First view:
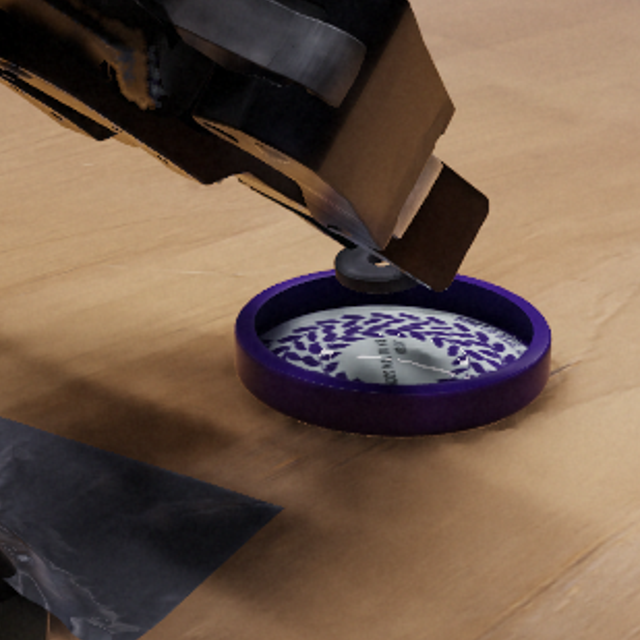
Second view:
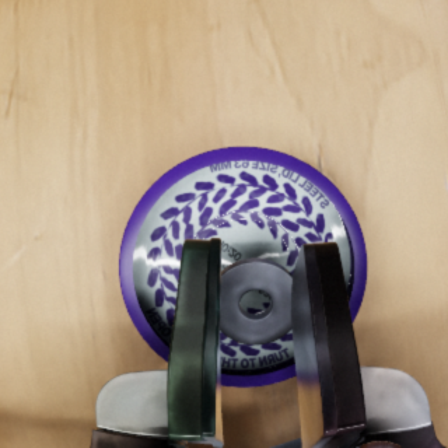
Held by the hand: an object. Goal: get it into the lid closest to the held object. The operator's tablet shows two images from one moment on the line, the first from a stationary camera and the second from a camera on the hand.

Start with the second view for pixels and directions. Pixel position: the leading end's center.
(255, 300)
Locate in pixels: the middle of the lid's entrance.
(245, 272)
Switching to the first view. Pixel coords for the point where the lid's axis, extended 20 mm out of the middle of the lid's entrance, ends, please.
(399, 236)
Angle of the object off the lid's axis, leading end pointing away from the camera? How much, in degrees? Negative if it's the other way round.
5
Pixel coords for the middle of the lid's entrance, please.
(396, 325)
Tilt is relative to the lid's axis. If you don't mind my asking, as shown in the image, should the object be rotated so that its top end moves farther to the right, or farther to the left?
Its top end should move 8° farther to the right.
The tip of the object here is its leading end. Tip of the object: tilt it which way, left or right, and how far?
8° to the left
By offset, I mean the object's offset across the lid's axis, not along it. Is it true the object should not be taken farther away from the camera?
No
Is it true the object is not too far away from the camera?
Yes
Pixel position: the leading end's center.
(386, 269)
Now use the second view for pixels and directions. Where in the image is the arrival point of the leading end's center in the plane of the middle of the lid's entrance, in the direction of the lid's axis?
(249, 288)
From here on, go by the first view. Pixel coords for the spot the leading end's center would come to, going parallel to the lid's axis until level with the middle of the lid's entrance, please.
(384, 332)
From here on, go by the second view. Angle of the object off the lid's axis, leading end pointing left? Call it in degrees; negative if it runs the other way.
-2
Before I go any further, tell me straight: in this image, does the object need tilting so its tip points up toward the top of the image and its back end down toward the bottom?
No
